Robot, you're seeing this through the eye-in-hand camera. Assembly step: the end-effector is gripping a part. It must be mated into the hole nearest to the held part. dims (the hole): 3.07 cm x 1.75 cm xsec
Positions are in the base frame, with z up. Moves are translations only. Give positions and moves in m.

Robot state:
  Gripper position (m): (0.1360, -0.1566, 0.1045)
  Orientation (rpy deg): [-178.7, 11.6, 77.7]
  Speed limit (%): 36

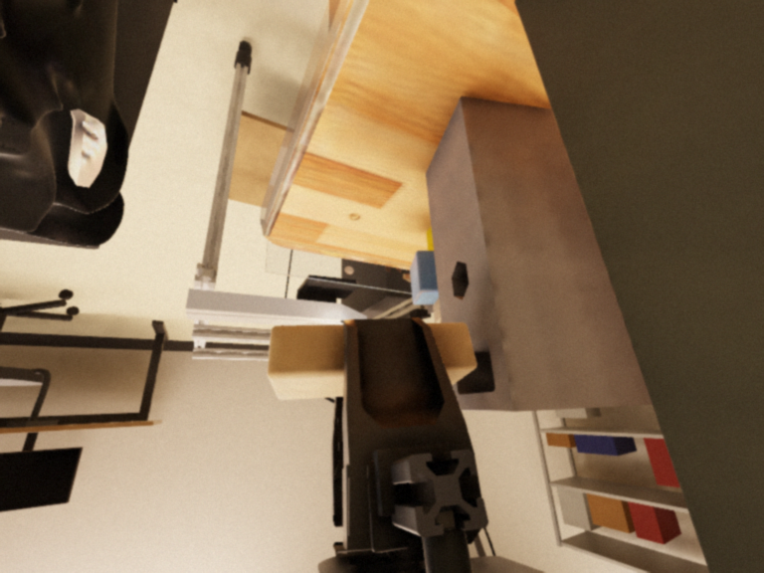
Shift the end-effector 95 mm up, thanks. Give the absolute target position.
(0.1360, -0.1566, 0.1995)

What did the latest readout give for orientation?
[-178.7, 11.6, 77.7]
